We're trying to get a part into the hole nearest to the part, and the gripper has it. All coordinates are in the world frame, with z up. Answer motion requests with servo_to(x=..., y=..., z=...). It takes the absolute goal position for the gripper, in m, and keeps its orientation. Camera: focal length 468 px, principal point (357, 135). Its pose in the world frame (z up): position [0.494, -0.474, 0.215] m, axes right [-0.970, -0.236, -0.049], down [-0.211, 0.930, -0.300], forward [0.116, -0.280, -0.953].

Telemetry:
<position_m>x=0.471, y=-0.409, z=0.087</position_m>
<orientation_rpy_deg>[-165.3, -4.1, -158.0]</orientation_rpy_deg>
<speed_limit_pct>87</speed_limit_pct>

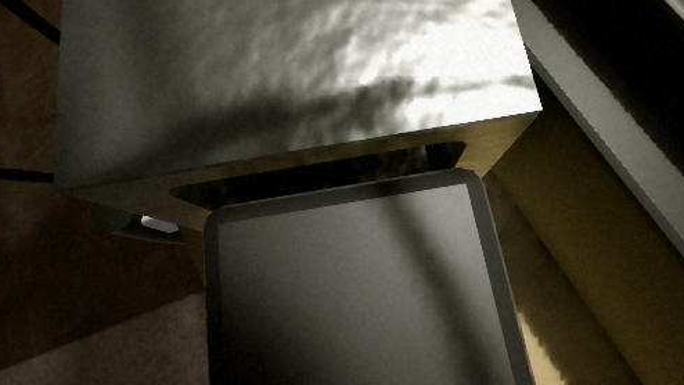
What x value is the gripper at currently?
0.471
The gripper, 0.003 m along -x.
servo_to(x=0.468, y=-0.409, z=0.087)
